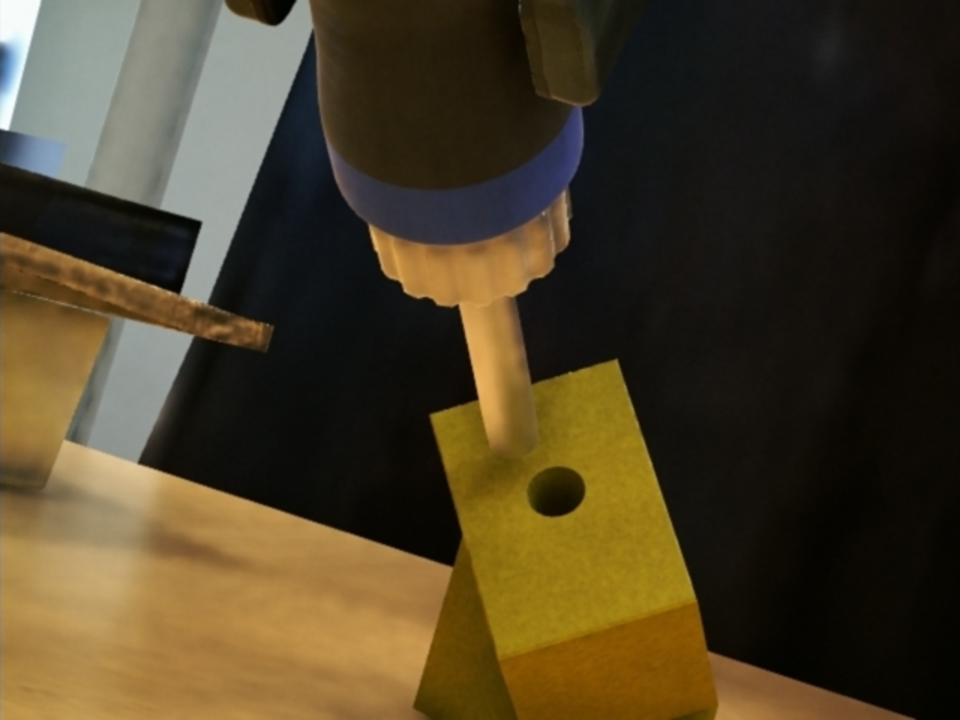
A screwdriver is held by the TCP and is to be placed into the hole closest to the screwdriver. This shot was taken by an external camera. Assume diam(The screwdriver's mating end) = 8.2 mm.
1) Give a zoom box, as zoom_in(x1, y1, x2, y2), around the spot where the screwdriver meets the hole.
zoom_in(400, 290, 690, 580)
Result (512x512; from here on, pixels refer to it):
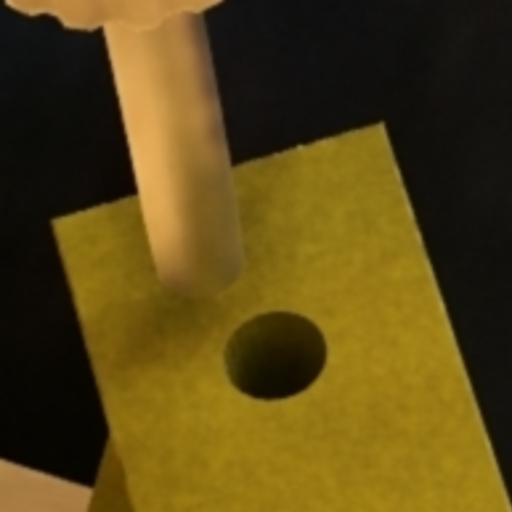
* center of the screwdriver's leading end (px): (200, 262)
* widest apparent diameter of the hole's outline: 105 px
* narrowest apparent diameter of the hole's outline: 87 px
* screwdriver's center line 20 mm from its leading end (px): (175, 132)
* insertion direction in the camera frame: [0.16, 0.54, 0.83]
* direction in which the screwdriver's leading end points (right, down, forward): [0.11, 0.57, 0.81]
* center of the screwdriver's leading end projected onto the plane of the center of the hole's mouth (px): (211, 302)
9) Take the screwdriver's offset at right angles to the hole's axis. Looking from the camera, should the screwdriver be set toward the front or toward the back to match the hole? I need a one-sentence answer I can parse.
It should be set toward the front.
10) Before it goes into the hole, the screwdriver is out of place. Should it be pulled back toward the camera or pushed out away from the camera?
Pulled back
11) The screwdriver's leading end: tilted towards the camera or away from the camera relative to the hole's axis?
towards
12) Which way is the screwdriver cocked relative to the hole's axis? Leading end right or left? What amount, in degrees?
3 degrees left
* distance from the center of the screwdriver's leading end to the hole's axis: 8 mm
